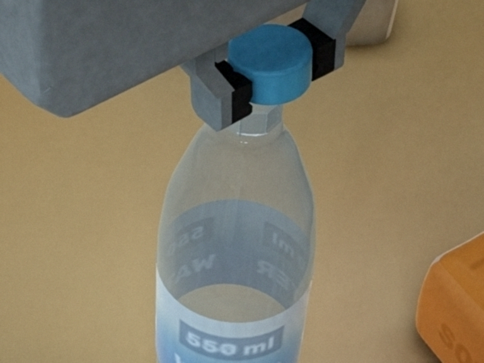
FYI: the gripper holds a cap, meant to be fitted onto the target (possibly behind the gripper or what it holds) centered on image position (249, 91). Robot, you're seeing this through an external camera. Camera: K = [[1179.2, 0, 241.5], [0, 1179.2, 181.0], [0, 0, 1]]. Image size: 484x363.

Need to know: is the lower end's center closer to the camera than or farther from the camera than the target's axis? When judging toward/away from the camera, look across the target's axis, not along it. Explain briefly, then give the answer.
Lower end at (269,80), target at (249,91)
Gap along the axis ≈ 3.2 mm
Pushed straight on, it lands at (269,86)
Its miss has a component of 6.5 px farther from the camera
Scale that way ≈ 1.85 px/mm
Offset = 6.5 / 1.85 = 3.5 mm
So: Farther
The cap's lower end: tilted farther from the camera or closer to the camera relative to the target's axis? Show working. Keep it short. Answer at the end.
Lower end at (269,80)
10 mm back along its center line: (269,58)
If it were straight, that would be at (271,59)
The difference has a component of 1.4 px farther from the camera
At about 1.83 px/mm, that's 1.4 / 1.83 = 0.8 mm
Its top leans asin(0.8 / 10) = 5° that way, so its lower end points closer to the camera
So: Closer
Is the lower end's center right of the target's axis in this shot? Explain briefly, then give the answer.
Lower end at (269,80), target at (249,91)
Gap along the axis ≈ 3.2 mm
Pushed straight on, it lands at (269,86)
Its miss has a component of 18.5 px right
Scale that way ≈ 2.71 px/mm
Offset = 18.5 / 2.71 = 6.8 mm
So: Yes
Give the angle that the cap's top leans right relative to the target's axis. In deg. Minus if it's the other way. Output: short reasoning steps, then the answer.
Lower end at (269,80)
10 mm back along its center line: (269,58)
If it were straight, that would be at (271,59)
The difference has a component of 2.3 px left
At about 2.76 px/mm, that's 2.3 / 2.76 = 0.8 mm
Its top leans asin(0.8 / 10) = 5° that way, so its lower end points right
So: -5
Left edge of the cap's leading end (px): (227,79)
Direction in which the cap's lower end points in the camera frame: [0.02, 0.73, 0.68]
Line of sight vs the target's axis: 47 degrees
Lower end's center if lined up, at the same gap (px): (250,85)
